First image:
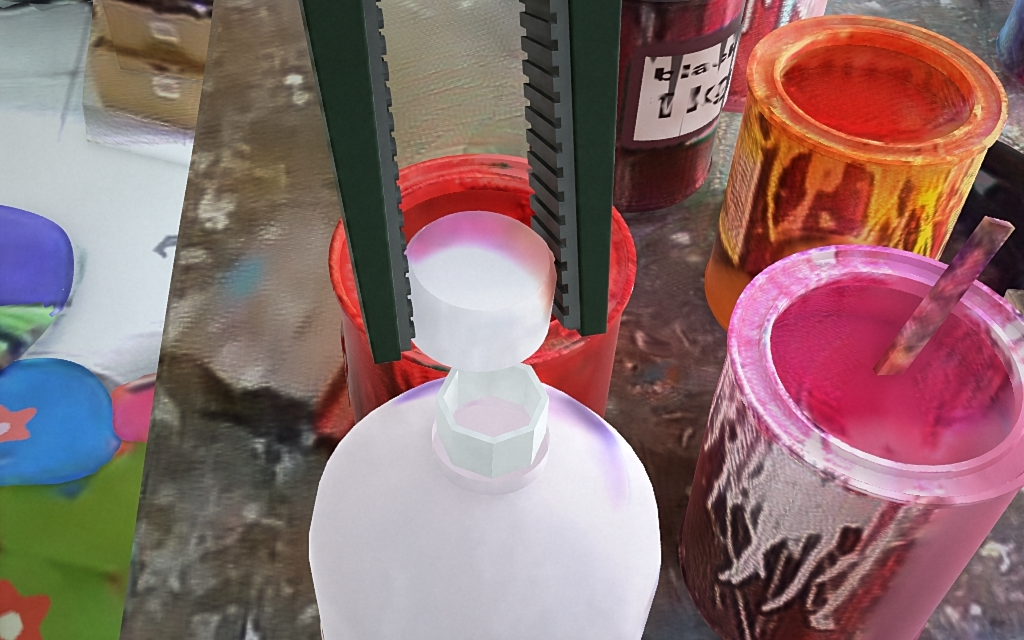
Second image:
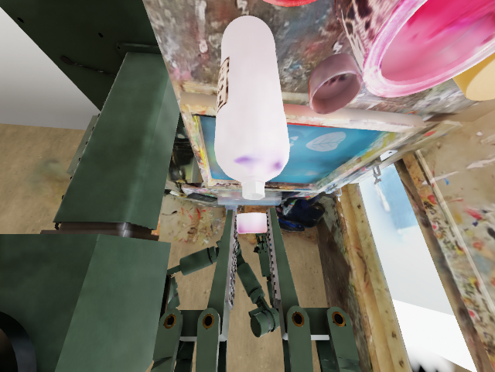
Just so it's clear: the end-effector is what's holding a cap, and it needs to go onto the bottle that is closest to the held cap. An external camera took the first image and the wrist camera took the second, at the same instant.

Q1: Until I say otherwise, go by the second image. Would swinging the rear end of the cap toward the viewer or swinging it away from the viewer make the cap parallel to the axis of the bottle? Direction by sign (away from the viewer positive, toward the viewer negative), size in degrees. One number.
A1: -4
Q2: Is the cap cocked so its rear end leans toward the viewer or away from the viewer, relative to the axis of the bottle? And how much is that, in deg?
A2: 4 deg away
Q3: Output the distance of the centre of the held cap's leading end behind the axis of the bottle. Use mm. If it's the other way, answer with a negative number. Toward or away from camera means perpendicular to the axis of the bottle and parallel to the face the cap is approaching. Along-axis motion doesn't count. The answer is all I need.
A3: -5
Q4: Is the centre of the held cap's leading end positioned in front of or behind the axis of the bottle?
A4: in front
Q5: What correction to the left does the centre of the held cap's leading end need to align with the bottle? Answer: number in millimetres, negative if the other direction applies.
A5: -2
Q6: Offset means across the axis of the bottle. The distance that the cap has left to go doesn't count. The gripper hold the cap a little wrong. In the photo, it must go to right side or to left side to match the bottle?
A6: Right side
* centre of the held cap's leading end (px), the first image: (476, 314)
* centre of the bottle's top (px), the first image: (492, 397)
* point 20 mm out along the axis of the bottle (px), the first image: (494, 331)
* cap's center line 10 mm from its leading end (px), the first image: (478, 280)
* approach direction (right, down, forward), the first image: [-0.04, 0.66, 0.75]
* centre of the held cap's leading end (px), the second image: (251, 214)
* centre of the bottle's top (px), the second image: (253, 196)
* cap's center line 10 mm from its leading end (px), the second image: (251, 226)
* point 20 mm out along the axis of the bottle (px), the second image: (254, 216)
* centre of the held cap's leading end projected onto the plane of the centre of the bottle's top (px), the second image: (251, 194)
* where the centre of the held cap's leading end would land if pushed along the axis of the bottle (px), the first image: (475, 378)
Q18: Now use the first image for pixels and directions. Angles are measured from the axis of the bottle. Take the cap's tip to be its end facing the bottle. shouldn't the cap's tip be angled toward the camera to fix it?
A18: yes
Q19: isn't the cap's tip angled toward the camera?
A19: no
